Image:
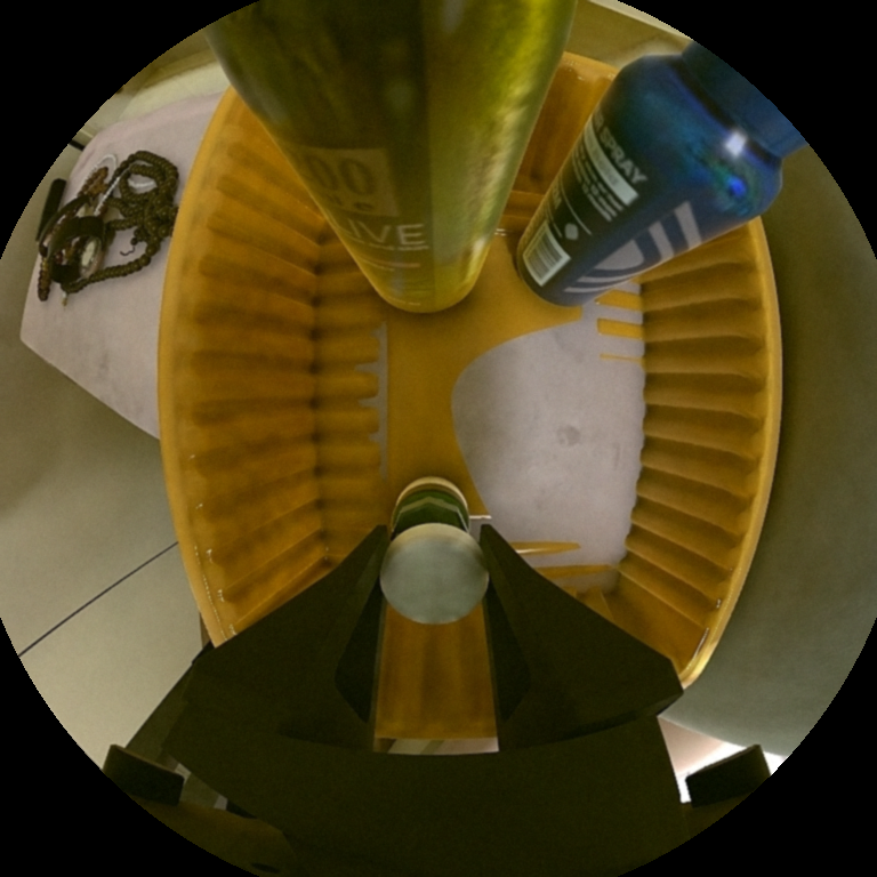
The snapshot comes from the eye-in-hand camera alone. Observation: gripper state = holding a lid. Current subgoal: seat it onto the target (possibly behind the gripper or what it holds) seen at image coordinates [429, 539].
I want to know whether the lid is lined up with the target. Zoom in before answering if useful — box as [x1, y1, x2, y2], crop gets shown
[330, 500, 510, 680]
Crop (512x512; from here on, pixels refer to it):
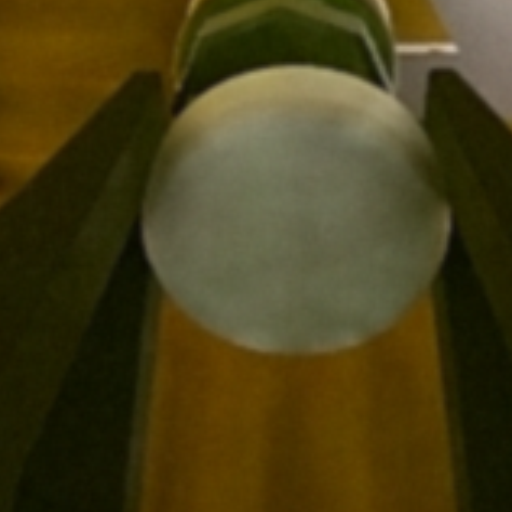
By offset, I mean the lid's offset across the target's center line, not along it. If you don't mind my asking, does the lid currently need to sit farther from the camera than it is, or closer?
closer
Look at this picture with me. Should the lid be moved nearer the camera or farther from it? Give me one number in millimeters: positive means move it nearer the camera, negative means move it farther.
+5 mm
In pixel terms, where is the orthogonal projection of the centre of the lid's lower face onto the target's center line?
(281, 155)
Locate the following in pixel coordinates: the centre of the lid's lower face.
(296, 198)
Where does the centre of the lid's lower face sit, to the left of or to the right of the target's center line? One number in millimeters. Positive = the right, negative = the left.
2
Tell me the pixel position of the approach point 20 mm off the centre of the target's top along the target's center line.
(279, 194)
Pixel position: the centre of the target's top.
(283, 111)
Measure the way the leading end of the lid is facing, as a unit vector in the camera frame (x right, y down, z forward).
[0.00, -0.13, 0.99]
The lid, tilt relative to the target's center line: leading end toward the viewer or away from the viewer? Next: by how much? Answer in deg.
0 deg
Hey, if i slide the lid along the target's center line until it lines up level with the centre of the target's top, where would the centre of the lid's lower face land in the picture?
(297, 151)
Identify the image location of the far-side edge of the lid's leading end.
(291, 312)
